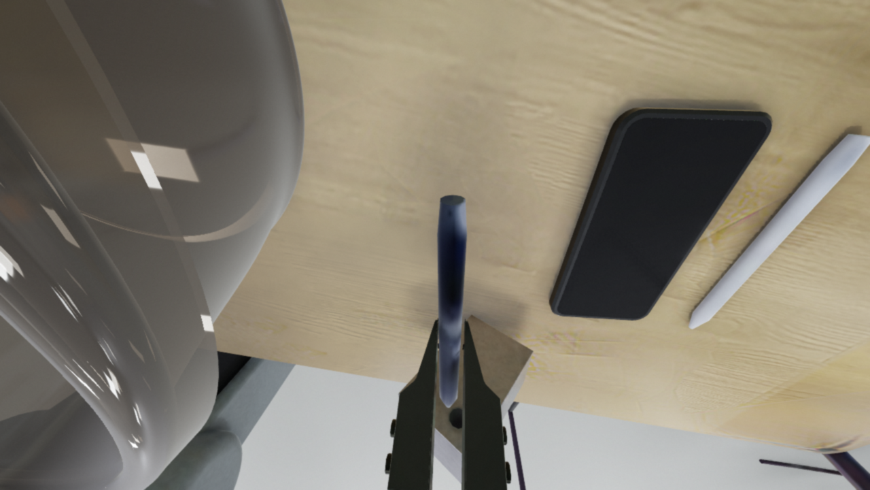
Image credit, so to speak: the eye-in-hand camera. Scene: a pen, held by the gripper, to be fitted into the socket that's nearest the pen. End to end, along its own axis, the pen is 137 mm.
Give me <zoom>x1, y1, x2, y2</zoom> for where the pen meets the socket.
<zoom>390, 350, 490, 450</zoom>
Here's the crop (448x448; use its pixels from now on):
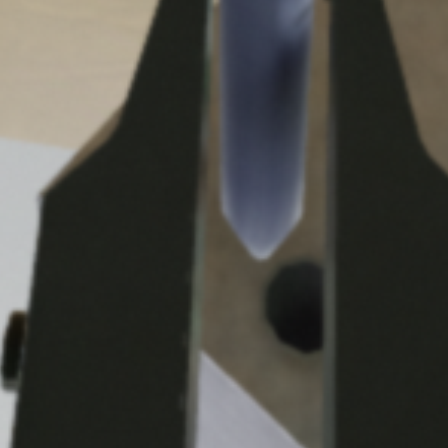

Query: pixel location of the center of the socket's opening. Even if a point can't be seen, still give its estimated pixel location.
(306, 305)

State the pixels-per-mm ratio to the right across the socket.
6.7

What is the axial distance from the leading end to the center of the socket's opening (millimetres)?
22 mm

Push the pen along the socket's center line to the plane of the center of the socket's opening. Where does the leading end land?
(259, 318)

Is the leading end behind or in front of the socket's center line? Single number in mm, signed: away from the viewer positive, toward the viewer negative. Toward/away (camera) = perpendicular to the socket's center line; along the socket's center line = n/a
-2

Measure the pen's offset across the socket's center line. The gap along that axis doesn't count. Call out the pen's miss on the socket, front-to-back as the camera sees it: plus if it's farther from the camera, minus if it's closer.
-2 mm

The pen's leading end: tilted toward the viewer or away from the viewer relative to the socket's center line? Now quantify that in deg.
Toward, 1°

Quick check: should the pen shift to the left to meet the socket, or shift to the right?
It should shift to the right.

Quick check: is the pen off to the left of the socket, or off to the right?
It's off to the left.
